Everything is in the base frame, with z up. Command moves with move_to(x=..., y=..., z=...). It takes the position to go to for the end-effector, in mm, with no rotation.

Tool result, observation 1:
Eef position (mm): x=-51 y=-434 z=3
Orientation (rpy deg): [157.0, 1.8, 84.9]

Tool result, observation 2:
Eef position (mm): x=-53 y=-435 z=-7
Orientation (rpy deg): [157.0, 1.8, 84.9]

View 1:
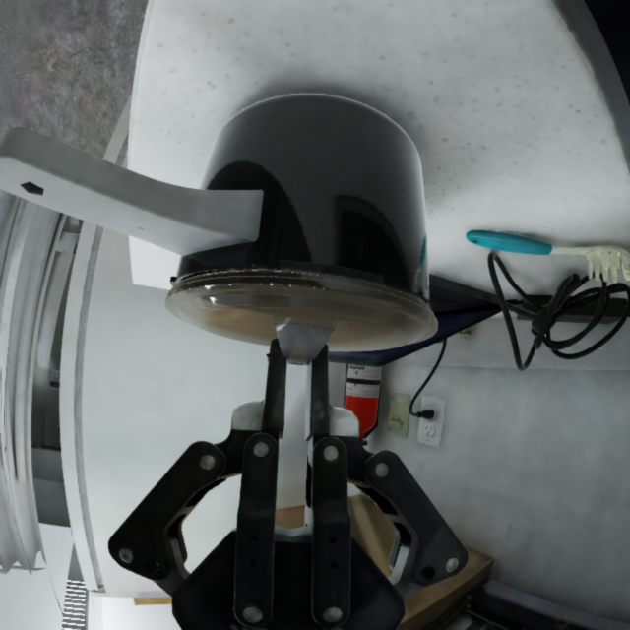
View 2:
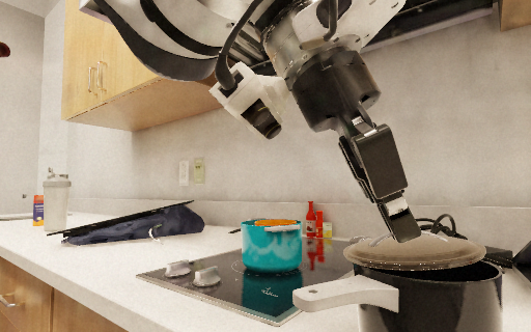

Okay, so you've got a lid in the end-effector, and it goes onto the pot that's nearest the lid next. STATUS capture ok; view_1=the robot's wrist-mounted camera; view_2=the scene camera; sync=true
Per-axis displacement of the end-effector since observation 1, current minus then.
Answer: x=-2 y=-1 z=-10
